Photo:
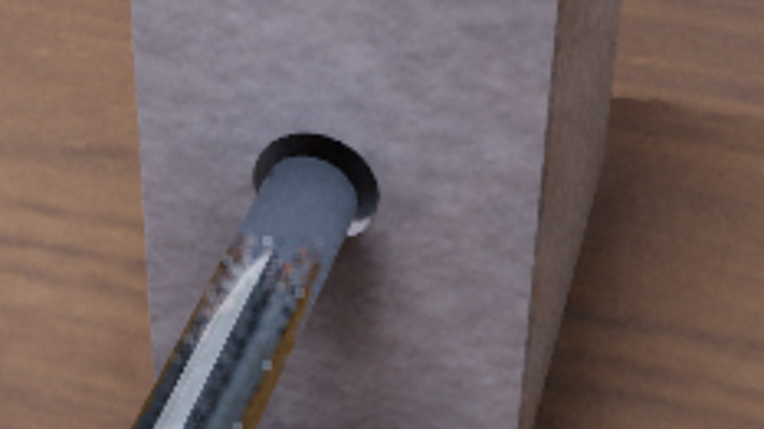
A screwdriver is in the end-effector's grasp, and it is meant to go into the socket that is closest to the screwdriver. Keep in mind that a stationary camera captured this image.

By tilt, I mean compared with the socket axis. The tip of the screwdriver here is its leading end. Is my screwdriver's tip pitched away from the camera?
No.
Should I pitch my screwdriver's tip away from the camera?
Yes.
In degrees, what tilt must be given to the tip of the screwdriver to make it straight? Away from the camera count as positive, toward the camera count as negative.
+3°
